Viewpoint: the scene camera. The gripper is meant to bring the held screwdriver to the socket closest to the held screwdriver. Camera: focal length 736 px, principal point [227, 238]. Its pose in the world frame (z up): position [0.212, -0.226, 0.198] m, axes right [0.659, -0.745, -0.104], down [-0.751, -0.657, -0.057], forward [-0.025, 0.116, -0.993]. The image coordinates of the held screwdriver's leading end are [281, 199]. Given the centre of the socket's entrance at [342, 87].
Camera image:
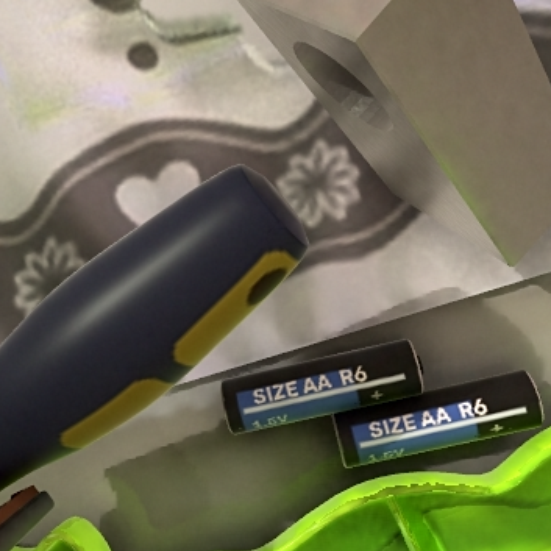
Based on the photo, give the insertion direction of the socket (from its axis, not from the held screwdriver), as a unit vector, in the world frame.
[1.00, 0.00, 0.00]
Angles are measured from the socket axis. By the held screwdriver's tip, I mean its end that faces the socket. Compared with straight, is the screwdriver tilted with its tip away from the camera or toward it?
It's tilted with its tip toward the camera.
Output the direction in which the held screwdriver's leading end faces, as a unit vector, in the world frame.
[0.97, -0.18, 0.14]
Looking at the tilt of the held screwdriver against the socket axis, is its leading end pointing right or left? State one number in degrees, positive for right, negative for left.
9
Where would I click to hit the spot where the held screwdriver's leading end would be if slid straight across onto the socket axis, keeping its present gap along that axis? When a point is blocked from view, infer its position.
[259, 181]
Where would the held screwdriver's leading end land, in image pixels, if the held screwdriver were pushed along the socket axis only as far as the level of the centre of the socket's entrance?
[367, 102]
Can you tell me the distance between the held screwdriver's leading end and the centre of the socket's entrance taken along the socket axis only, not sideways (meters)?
0.024 m
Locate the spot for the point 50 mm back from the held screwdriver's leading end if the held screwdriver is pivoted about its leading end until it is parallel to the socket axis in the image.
[105, 400]
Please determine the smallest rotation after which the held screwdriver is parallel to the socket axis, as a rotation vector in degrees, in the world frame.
[0, 8, 10]
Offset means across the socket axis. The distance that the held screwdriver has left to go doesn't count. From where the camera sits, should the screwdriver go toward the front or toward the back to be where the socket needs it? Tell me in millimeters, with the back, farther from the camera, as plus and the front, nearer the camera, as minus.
+4 mm
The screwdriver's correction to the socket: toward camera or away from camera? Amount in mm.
Away from camera, 4 mm.
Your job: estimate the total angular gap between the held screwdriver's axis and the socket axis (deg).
13 degrees
